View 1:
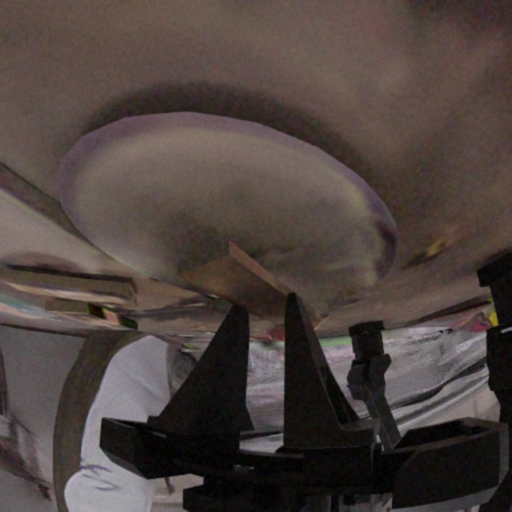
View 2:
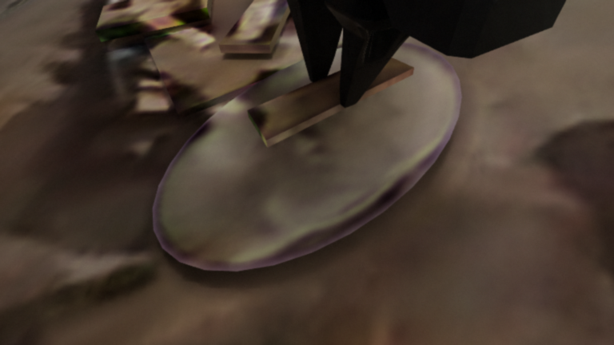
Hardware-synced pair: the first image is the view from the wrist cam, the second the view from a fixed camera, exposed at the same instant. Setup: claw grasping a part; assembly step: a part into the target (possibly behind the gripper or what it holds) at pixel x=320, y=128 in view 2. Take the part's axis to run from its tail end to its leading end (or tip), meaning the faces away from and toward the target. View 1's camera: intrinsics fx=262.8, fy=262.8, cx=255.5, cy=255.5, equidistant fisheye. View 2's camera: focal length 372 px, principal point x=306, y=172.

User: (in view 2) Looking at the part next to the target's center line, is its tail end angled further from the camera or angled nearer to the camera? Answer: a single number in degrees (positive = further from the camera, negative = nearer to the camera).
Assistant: 2
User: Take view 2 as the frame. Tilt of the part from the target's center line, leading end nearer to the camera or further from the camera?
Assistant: Nearer
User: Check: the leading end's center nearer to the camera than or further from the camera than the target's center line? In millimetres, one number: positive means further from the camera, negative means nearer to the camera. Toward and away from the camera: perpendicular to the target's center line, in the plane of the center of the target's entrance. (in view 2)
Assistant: 7
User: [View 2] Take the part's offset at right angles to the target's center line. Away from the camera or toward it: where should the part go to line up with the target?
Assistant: Toward it
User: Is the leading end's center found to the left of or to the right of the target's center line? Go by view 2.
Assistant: Right
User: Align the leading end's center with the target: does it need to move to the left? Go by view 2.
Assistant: Yes
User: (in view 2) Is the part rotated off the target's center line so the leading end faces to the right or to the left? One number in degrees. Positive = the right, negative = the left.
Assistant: -3
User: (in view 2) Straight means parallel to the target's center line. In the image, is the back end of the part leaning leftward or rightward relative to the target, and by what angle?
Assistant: Rightward, 3°
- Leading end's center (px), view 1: x=265, y=295
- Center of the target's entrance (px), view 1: x=273, y=266
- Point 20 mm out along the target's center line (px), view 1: x=275, y=298
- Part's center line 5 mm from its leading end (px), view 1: x=266, y=304
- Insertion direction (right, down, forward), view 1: [-0.05, -0.91, 0.41]
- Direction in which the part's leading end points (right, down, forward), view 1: [-0.02, -0.89, 0.46]
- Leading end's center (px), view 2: x=331, y=96
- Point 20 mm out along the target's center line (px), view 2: x=318, y=105
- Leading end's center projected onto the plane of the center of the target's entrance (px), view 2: x=333, y=120
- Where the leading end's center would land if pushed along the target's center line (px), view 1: x=263, y=260
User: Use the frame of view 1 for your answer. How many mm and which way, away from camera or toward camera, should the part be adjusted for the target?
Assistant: 10 mm away from the camera.
